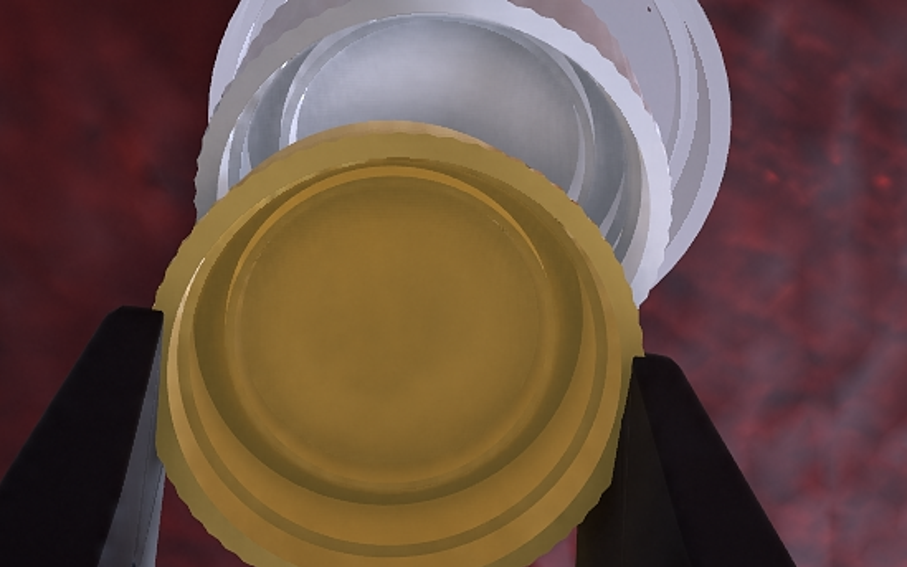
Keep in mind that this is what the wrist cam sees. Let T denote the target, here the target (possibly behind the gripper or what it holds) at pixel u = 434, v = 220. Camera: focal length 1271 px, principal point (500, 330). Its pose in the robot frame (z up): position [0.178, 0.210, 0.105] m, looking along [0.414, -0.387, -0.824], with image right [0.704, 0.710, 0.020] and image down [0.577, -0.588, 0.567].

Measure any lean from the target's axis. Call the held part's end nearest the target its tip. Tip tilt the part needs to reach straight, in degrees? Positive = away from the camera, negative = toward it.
-17°
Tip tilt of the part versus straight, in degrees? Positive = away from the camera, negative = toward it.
+17°
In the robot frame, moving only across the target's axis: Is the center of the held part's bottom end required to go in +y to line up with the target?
yes
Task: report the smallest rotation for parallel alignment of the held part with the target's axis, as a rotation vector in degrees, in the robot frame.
[16, 8, 0]
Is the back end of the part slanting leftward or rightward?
It slants rightward.
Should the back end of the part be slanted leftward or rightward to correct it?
It should be slanted leftward.
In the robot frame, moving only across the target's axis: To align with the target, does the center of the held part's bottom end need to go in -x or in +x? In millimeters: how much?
-x, 2.0 mm
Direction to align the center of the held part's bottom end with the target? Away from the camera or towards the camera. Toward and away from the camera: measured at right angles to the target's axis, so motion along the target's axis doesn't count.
towards
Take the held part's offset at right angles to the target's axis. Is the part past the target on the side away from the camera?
Yes
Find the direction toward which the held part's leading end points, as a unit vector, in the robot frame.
[0.13, -0.28, -0.95]
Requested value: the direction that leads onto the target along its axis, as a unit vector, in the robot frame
[0.00, 0.00, -1.00]
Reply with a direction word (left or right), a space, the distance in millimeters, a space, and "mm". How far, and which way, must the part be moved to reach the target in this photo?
right 2.7 mm
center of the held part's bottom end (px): (390, 322)
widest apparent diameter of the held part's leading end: 408 px
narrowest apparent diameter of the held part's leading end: 387 px
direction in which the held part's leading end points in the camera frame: [-0.12, -0.30, 0.95]
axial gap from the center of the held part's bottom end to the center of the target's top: 4.2 mm
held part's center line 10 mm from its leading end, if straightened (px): (383, 406)
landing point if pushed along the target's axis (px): (393, 291)
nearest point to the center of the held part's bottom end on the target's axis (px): (433, 250)
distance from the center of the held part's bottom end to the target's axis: 6.9 mm
